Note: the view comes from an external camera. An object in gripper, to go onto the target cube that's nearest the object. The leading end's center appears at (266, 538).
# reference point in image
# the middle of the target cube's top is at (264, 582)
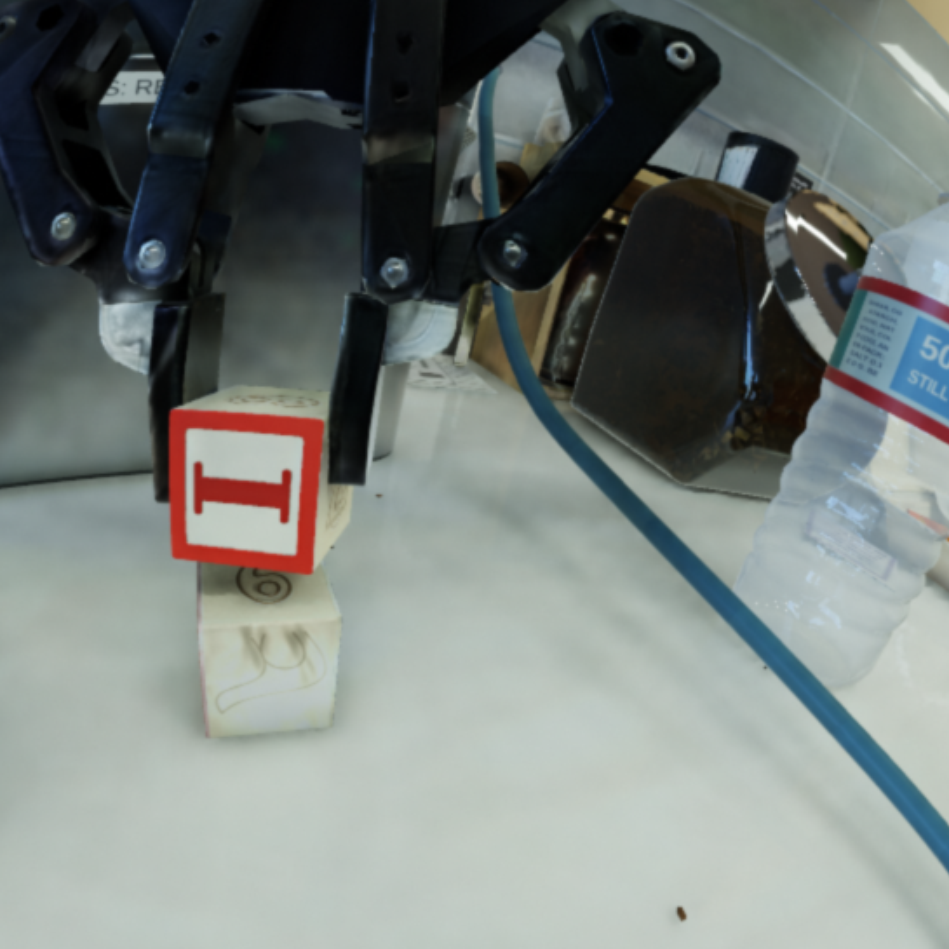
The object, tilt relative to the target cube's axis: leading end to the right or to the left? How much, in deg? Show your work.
Leading end at (266, 538)
20 mm back along its center line: (269, 445)
If it were straight, that would be at (272, 448)
The difference has a component of 3.1 px to the left
At about 4.98 px/mm, that's 3.1 / 4.98 = 0.6 mm
Its rear end leans asin(0.6 / 20) = 2° that way, so its leading end points to the right
Answer: 2° right
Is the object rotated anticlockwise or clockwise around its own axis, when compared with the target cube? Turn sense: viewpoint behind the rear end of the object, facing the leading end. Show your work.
Across its leading end, its midline runs from (203, 530) to (333, 546)
Matched to the target cube, that would run from (197, 542) to (334, 535)
So it's rolled about 25° clockwise
Answer: clockwise
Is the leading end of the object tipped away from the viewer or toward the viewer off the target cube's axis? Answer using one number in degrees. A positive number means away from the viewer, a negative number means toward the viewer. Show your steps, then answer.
If it were straight, the object would be seen about 62° from end-on
It's seen about 68° from end-on
Its rear end leans 68 - 62 = 6° away from the viewer, so its leading end points toward the viewer
Answer: -6
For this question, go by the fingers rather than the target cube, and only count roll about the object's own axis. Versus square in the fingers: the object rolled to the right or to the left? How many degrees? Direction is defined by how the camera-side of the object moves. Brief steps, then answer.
Across its leading end, its midline runs from (203, 530) to (333, 546)
Square in the fingers, that would run from (200, 535) to (335, 542)
So it's rolled about 9° to the left
Answer: 9° left
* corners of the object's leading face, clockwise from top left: (171, 558), (231, 508), (350, 522), (312, 577)
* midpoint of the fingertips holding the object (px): (270, 481)
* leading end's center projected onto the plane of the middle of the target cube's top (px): (264, 582)
